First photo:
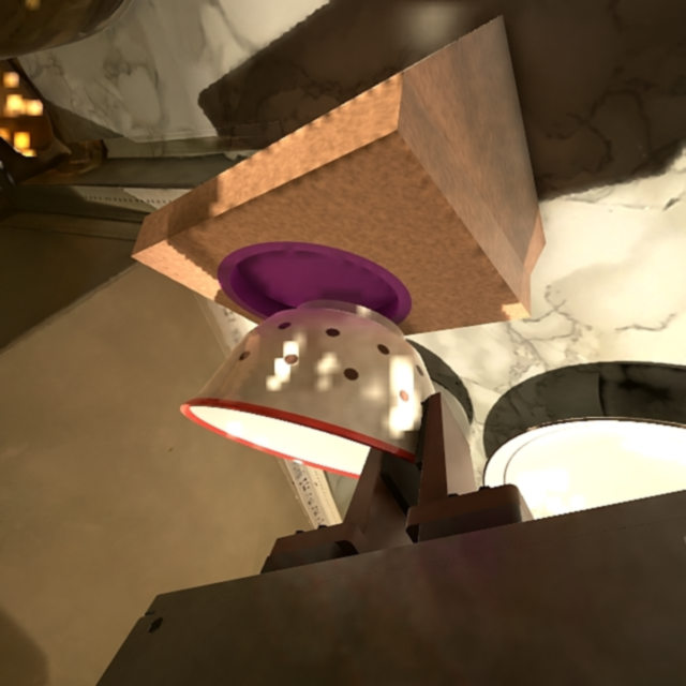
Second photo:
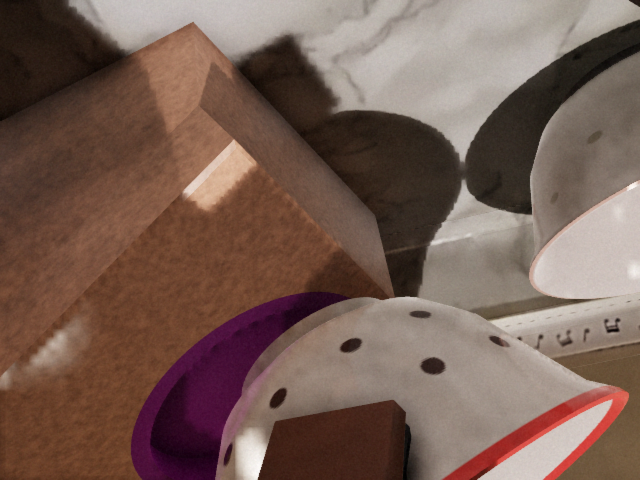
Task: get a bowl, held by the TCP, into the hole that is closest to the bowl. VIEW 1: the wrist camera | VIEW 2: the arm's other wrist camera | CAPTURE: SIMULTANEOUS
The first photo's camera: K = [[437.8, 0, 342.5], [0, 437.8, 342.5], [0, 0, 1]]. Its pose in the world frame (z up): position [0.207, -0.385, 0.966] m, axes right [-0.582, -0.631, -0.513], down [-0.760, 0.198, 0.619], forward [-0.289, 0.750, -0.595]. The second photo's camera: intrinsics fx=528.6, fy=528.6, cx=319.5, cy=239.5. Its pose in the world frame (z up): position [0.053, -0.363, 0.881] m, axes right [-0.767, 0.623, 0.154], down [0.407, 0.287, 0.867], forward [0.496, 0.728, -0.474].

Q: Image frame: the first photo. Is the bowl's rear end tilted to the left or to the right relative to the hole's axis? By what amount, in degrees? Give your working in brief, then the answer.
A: Leading end at (349, 329)
50 mm back along its center line: (319, 430)
If it were straight, that would be at (334, 433)
The difference has a component of 14.9 px to the left
At about 2.29 px/mm, that's 14.9 / 2.29 = 6.5 mm
Its rear end leans asin(6.5 / 50) = 7° that way, so its leading end points to the right
Answer: left, 7°
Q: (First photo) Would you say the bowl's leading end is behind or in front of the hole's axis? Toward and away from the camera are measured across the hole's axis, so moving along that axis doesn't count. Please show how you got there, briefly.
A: The first photo: leading end at (349, 329), hole at (314, 298)
The second photo: leading end at (321, 359), hole at (266, 399)
Let g be the gap along the axis, d the offset away from the first photo's camera, and s the offset to the right in the first photo
s ≈ 18.2 mm
In the first photo it looks 11.6 mm out along the axis: 0.9 g + 0.44 d - 0.02 s = 11.6
In the second photo it looks 20.4 mm across the axis (right is positive): 0.92 d + 0.39 s = 20.4
Solving: g = 6.2 mm, d = 14.5 mm
Answer: behind
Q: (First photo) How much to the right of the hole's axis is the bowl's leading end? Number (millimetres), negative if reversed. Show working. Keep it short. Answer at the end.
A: Leading end at (349, 329), hole at (314, 298)
Gap along the axis ≈ 6.3 mm
Pushed straight in, it lands at (351, 317)
Its miss has a component of 39.0 px to the right
Scale that way ≈ 2.14 px/mm
Offset = 39.0 / 2.14 = 18.2 mm
Answer: 18.2
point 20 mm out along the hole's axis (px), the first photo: (307, 339)
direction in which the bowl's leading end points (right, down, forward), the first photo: [0.26, -0.89, 0.37]
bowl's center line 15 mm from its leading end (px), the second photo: (346, 398)
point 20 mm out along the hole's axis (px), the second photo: (297, 448)
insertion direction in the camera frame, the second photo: [-0.53, -0.53, 0.66]
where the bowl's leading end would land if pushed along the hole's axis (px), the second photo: (310, 346)
